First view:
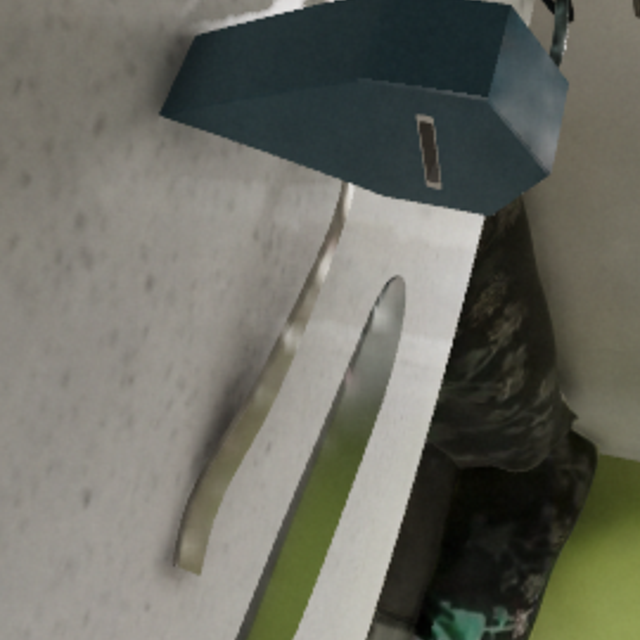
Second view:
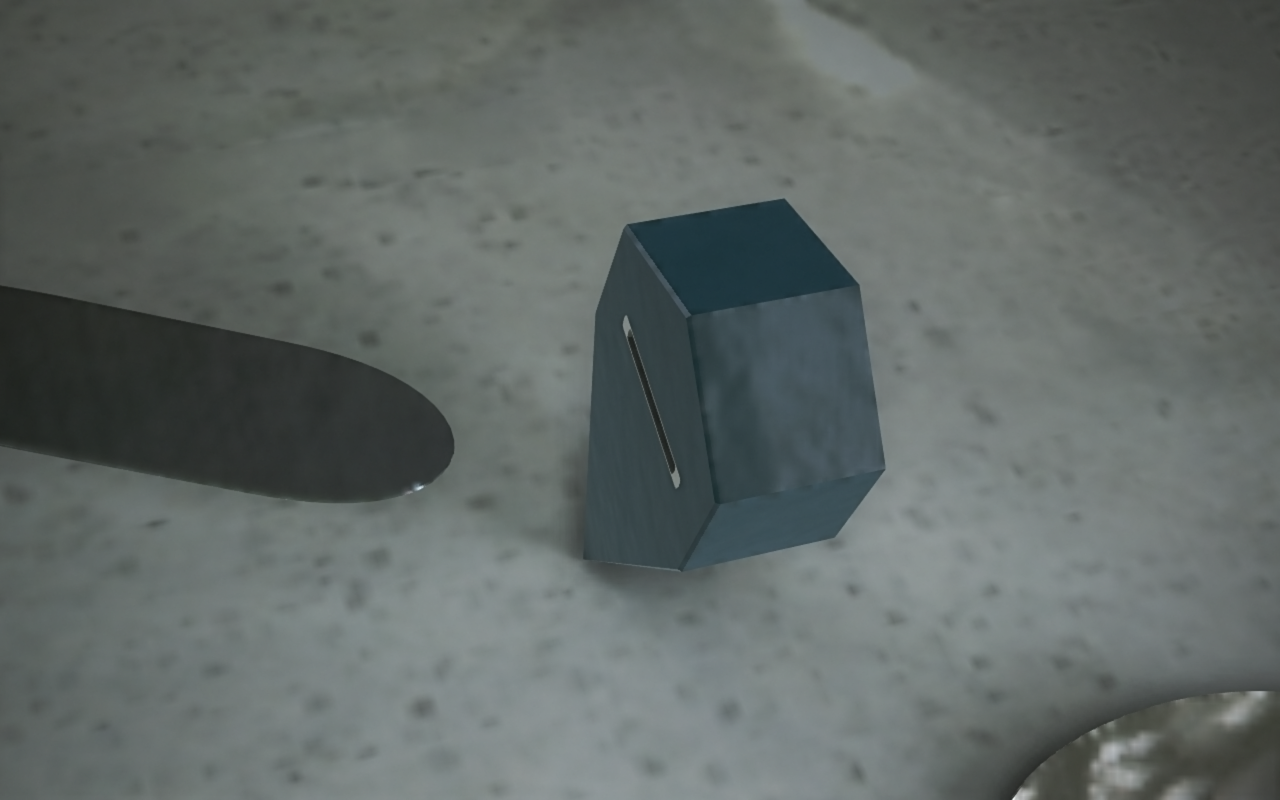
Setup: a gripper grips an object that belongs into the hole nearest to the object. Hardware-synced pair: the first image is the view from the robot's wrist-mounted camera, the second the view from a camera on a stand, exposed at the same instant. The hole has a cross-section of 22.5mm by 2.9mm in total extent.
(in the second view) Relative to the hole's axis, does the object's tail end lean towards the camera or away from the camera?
Away
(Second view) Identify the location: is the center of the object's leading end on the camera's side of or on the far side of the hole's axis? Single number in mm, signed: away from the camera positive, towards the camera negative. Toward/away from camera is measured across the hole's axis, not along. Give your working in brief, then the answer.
The second view: leading end at (453, 452), hole at (650, 400)
The first view: leading end at (403, 288), hole at (429, 153)
Let g be the gap along the axis, d the offset away from the second view's camera, and s the offset downward in the second view
s ≈ 1.8 mm
In the second view it looks 27.5 mm out along the axis: 0.96 g + 0.29 d = 27.5
In the first view it looks 2.5 mm across the axis (right is positive): -0.99 d - 0.17 s = 2.5
Solving: g = 29.5 mm, d = -2.8 mm
So: -2.8
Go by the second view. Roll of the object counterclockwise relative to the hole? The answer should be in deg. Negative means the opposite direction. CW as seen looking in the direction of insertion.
3
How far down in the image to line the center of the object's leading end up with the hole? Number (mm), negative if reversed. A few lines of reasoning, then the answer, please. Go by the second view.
Leading end at (453, 452), hole at (650, 400)
Gap along the axis ≈ 29.6 mm
Pushed straight in, it lands at (659, 412)
Its miss has a component of 13.0 px down in the image
Scale that way ≈ 7.11 px/mm
Offset = 13.0 / 7.11 = 1.8 mm
So: -1.8
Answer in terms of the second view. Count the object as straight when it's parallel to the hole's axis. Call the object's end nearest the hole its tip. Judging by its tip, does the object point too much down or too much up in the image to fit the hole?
down
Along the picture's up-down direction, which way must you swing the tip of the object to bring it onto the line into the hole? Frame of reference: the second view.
Upward
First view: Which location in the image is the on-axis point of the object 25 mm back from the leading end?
(369, 381)
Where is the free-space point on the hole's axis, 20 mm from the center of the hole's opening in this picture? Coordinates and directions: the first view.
(405, 237)
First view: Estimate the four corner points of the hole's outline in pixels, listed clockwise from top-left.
(418, 120), (432, 123), (440, 184), (427, 181)
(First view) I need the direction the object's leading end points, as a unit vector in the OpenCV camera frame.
[0.34, -0.73, 0.59]
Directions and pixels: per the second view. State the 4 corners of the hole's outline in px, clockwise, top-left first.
(630, 327), (676, 467), (671, 476), (626, 336)
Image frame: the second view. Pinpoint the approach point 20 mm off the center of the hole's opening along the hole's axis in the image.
(514, 427)
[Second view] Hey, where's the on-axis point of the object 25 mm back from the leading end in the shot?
(269, 415)
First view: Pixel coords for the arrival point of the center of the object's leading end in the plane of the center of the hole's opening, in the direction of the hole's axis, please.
(439, 163)
